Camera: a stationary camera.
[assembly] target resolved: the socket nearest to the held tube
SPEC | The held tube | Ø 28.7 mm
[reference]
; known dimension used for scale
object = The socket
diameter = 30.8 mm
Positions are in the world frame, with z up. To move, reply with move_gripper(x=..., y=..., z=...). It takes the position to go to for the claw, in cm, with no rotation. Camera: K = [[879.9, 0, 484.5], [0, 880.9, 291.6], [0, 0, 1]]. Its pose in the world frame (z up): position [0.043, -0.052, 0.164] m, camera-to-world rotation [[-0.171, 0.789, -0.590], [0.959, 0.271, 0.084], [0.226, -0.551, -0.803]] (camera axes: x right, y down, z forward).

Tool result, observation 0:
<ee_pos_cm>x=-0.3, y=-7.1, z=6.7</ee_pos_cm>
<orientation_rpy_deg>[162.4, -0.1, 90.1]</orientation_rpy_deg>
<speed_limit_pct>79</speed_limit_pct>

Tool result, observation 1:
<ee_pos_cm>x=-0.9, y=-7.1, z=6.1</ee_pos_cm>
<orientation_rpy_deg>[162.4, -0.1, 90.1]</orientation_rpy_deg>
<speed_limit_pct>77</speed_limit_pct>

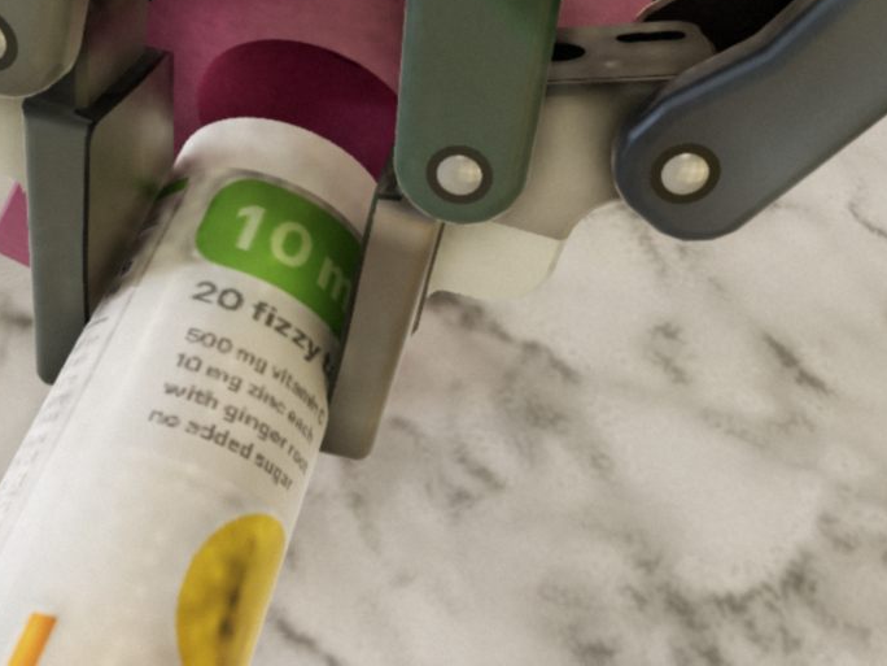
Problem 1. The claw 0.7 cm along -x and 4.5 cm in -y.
move_gripper(x=-1.6, y=-11.6, z=6.1)
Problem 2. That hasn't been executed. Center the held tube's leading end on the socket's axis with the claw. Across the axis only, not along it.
move_gripper(x=-0.9, y=-7.0, z=6.6)
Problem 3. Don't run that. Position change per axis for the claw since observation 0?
x=-0.6, y=0.0, z=-0.6
